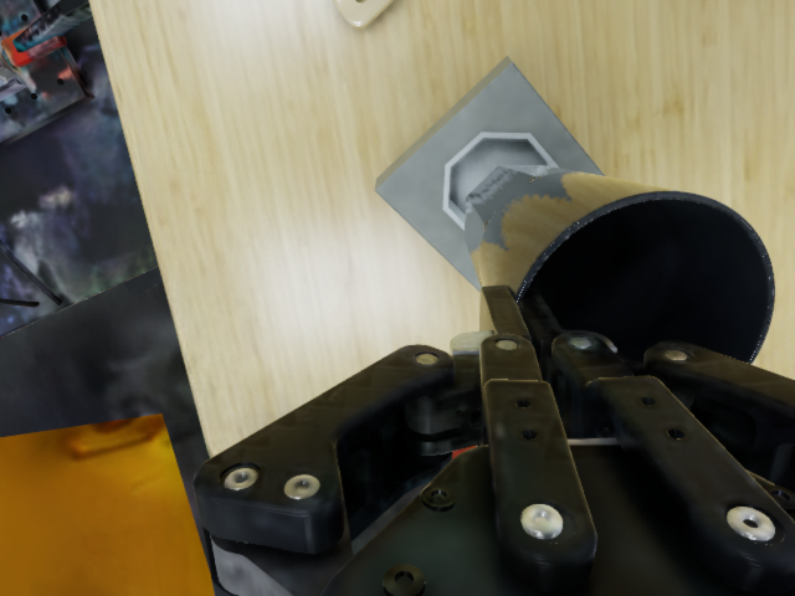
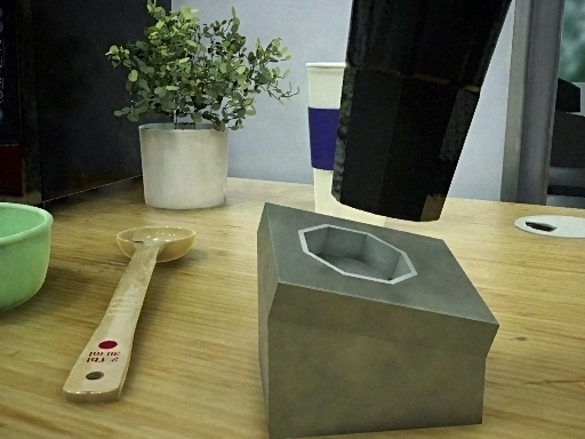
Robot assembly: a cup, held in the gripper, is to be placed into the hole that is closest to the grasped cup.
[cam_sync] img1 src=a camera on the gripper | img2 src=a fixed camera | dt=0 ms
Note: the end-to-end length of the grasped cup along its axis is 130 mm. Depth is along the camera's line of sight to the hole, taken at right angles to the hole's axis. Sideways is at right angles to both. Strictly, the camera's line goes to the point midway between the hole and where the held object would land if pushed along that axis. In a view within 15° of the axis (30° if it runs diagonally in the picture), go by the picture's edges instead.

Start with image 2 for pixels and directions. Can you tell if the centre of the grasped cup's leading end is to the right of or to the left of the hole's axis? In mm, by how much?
5.9 mm right
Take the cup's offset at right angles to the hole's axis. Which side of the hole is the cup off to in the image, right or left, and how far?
Right, 5.9 mm
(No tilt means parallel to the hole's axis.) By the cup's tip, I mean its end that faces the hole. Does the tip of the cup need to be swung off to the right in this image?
No.
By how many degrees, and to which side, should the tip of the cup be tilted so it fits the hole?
5° to the left
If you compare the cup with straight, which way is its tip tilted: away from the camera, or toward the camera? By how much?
Toward the camera, 10 degrees
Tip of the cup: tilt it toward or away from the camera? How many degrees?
Away, 10°
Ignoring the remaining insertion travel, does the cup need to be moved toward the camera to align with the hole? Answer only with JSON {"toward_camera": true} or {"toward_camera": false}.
{"toward_camera": true}
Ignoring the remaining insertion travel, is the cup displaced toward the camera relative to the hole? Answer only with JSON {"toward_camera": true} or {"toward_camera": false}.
{"toward_camera": false}
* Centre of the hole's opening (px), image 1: (499, 188)
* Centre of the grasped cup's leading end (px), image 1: (514, 216)
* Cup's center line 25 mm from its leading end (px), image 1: (529, 230)
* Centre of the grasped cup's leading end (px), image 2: (383, 208)
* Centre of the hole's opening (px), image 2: (356, 252)
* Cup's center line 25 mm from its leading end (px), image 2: (395, 159)
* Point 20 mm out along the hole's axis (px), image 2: (368, 216)
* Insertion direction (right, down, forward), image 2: [-0.26, 0.90, 0.36]
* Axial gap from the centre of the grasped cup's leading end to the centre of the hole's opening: 25.5 mm
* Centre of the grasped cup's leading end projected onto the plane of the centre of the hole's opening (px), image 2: (368, 254)
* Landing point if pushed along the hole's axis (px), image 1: (507, 196)
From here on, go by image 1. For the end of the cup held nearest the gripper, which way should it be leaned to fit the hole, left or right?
left
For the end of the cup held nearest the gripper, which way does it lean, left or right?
right
